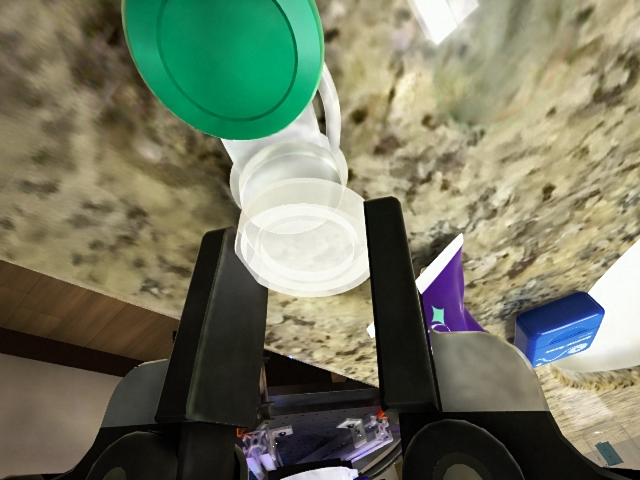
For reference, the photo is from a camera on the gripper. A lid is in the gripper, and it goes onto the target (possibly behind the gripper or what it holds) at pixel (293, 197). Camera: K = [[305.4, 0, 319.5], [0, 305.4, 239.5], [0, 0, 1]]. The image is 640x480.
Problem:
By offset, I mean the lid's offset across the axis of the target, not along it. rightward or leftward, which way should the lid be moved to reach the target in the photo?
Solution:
leftward

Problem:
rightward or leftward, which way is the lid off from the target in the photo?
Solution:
rightward

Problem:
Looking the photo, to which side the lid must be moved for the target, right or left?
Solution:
Left

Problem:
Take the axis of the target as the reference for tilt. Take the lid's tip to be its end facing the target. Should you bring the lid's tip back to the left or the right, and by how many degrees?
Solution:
The left, 12°

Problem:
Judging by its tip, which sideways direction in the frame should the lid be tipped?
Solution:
Left

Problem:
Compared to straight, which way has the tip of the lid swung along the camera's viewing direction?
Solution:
Toward the camera

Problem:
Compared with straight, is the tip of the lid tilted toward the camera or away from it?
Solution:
The tip is tilted 3° toward the camera.

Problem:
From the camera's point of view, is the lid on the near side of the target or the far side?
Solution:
The far side.

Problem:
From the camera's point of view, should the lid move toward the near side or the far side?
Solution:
Toward the near side.

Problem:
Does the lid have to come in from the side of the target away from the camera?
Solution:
Yes
